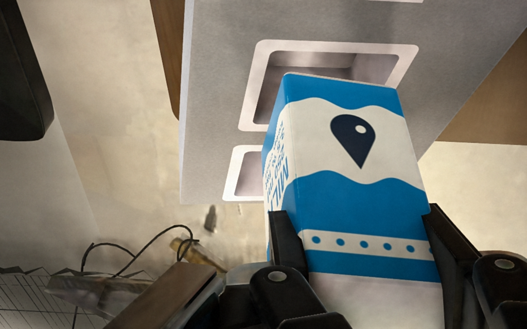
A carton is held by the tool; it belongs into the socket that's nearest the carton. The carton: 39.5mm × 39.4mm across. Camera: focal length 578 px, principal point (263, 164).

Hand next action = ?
Swing the carton's back end 14° away from the viewer, pivoting on its leading end. Twist it 3° anticlockwise, as seen from its back end. Then push it straight in.

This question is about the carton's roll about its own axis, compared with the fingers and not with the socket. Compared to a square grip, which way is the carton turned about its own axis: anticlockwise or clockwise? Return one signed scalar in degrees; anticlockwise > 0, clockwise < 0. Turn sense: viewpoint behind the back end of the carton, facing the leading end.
-12
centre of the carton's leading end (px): (324, 118)
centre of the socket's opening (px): (321, 92)
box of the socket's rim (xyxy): [251, 50, 402, 125]
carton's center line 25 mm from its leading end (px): (333, 171)
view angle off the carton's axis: 44°
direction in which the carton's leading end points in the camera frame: [-0.04, -0.75, 0.66]
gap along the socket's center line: 11 mm
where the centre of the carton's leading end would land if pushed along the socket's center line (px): (320, 91)
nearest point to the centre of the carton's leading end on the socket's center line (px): (325, 118)
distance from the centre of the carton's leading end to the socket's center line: 0 mm
